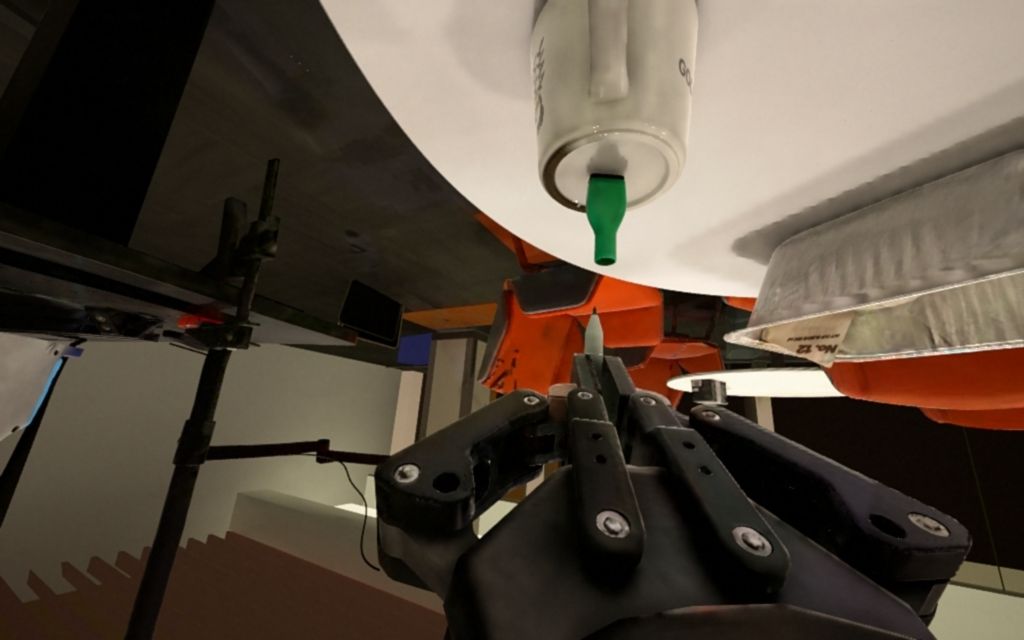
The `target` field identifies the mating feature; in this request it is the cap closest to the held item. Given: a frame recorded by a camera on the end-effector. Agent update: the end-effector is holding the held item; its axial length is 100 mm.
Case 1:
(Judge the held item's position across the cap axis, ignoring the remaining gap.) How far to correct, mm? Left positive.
-4.8 mm

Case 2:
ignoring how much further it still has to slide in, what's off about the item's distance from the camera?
it's too far

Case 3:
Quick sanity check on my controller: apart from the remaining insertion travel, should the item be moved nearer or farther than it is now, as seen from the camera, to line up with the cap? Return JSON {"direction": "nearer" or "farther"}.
{"direction": "nearer"}
